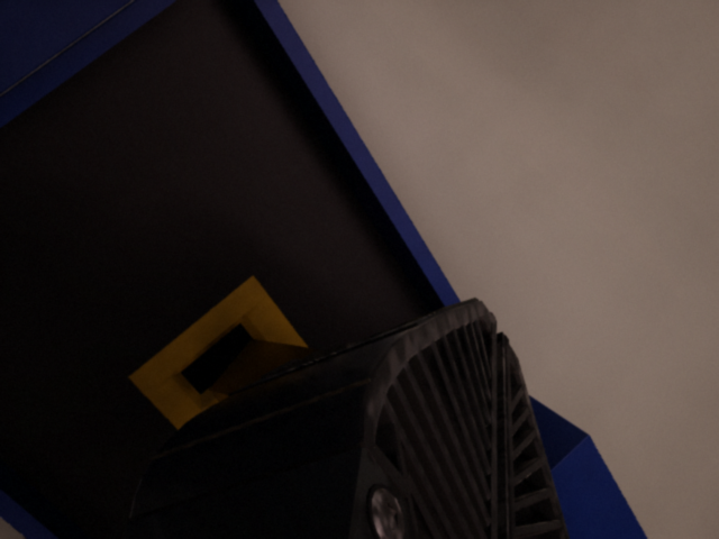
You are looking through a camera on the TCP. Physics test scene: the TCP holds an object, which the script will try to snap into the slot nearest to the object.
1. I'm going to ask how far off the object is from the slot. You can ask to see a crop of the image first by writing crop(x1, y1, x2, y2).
crop(130, 280, 360, 510)
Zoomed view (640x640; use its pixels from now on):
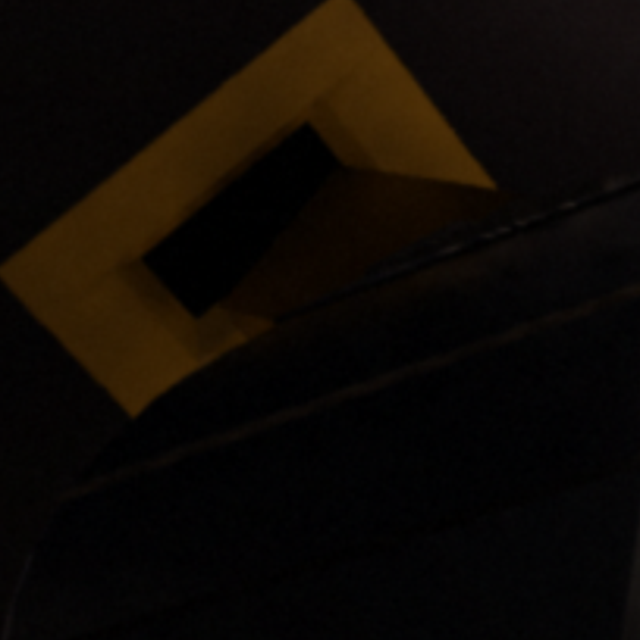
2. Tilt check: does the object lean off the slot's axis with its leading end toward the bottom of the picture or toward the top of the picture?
Down
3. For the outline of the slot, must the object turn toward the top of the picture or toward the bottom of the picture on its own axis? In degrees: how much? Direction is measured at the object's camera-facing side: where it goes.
Up, 1 degree
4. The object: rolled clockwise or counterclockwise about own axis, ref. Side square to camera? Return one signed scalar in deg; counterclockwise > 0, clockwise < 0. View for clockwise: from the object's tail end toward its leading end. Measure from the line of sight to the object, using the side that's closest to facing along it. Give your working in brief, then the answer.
Across its leading end, its midline runs from (240, 332) to (360, 189)
Square to the camera, that would run from (281, 355) to (321, 165)
So it's rolled about 33° clockwise
Answer: -33
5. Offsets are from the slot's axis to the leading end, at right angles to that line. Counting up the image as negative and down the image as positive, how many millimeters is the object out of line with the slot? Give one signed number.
+0.8 mm
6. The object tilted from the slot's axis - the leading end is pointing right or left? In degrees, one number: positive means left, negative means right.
16
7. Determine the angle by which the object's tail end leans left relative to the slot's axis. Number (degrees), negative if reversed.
-16
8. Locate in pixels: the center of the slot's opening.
(258, 229)
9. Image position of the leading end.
(301, 259)
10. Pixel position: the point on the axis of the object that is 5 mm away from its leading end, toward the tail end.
(349, 268)
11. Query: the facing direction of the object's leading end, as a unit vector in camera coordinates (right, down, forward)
[-0.66, -0.01, 0.75]
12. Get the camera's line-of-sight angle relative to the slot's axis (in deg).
29 degrees
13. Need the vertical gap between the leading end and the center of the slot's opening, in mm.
3.4 mm
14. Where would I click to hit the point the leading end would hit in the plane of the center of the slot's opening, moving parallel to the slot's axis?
(283, 237)
